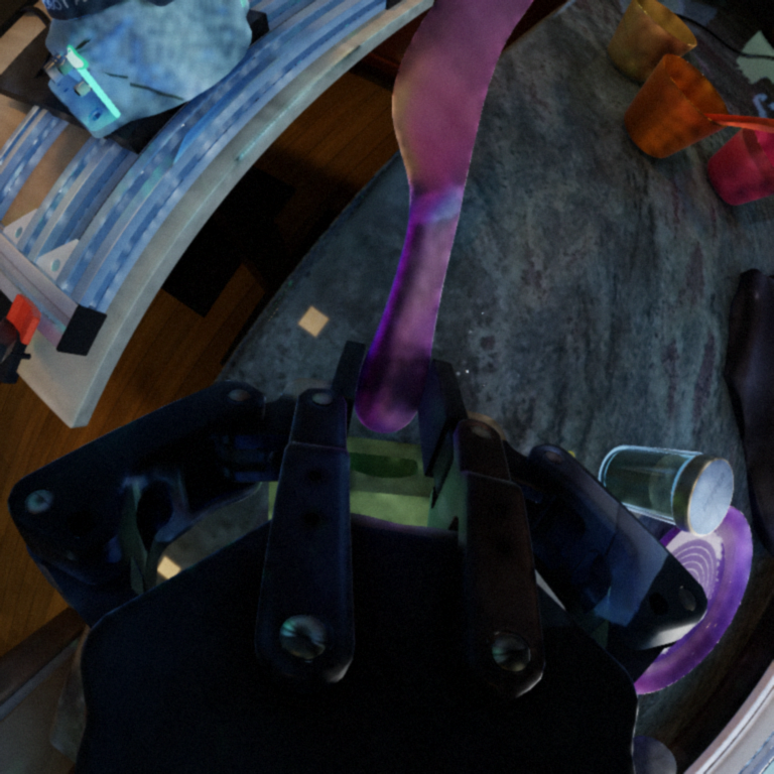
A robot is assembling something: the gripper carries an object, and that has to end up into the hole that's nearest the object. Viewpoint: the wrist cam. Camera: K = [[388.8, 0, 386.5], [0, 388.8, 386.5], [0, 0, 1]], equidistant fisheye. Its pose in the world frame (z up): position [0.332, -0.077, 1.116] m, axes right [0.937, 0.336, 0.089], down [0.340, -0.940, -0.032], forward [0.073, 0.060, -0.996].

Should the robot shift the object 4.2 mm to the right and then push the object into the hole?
No. Tilt the object's tail end 9.7 degrees away from the viewer, pivoting on its leading end. Then make that move, and slide it straight in.

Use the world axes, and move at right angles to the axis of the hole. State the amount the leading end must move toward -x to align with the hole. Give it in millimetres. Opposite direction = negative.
-4.1

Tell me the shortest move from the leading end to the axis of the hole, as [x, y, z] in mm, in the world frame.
[4.1, -0.4, 1.7]

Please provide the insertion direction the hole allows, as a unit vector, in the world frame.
[0.13, -0.84, -0.52]

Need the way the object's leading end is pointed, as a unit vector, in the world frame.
[0.14, -0.74, -0.66]

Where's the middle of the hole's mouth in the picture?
(383, 466)

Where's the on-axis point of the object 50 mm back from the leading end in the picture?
(411, 308)

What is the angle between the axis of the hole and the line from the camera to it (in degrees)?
50.1 degrees

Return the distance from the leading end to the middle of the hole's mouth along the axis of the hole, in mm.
17.0 mm

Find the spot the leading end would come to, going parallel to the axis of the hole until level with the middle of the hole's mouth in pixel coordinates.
(373, 461)

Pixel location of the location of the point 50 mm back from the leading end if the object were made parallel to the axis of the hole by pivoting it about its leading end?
(413, 299)

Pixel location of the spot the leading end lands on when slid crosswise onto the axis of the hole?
(392, 432)
